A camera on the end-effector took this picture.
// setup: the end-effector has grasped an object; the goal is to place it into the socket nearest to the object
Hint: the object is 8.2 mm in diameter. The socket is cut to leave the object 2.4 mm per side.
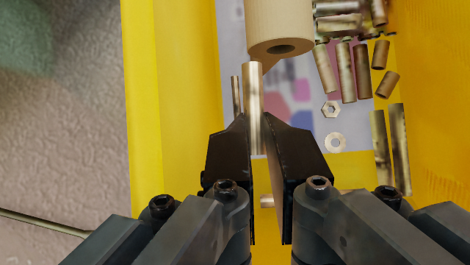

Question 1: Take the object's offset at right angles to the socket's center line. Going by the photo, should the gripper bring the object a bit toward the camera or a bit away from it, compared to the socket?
A bit away from the camera, 16.3 mm.
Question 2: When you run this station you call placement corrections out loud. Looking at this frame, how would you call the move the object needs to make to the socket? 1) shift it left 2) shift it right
2
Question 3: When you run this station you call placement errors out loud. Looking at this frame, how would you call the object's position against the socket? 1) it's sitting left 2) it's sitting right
1
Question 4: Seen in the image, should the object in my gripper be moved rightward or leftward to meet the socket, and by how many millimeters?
Rightward, 12.9 mm
